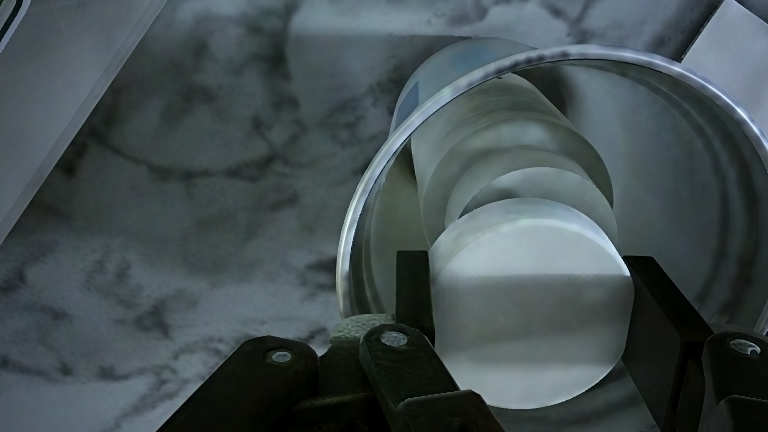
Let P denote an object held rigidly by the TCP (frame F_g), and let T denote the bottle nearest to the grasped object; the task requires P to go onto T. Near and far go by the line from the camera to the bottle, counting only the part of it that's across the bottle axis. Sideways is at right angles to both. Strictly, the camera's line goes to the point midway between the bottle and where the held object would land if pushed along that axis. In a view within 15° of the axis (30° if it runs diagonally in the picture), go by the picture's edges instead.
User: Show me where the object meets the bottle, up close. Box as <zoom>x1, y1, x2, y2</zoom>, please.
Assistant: <zoom>360, 32, 760, 432</zoom>
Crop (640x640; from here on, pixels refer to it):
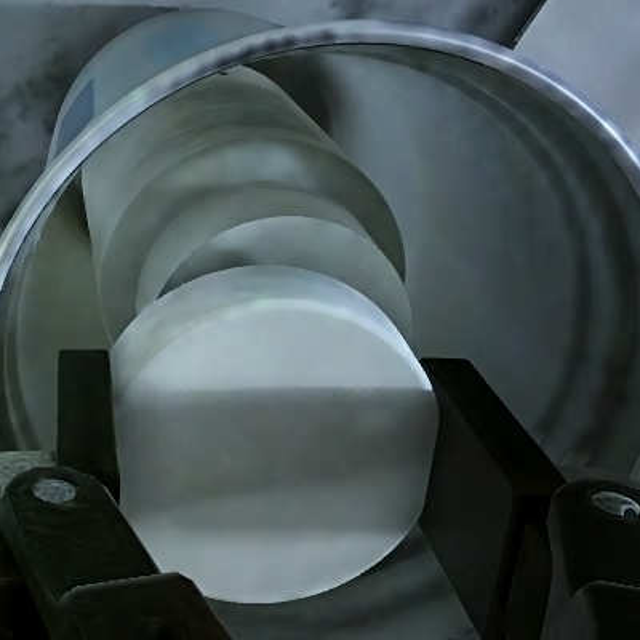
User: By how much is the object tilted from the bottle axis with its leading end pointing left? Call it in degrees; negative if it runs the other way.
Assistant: 0
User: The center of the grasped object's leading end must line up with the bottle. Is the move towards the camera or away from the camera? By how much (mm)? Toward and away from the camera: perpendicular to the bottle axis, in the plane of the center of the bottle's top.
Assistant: 2.7 mm towards
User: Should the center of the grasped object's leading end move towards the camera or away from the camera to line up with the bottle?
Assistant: towards
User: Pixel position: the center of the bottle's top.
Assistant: (278, 343)
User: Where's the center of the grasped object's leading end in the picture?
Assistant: (253, 416)
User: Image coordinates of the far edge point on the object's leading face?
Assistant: (309, 543)
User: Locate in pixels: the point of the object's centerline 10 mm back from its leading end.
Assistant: (266, 450)
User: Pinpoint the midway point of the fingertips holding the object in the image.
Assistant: (251, 410)
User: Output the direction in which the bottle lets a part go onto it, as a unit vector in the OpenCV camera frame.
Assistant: [-0.01, -0.37, 0.93]
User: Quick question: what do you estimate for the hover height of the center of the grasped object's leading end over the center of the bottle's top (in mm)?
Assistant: 13.1
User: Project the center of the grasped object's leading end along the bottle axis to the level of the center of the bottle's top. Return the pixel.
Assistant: (237, 376)
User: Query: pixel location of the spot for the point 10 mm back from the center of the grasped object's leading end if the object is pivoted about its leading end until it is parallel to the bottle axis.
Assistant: (266, 451)
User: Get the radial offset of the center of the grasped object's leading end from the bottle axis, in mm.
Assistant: 8.2
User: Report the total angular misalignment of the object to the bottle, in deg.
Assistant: 0
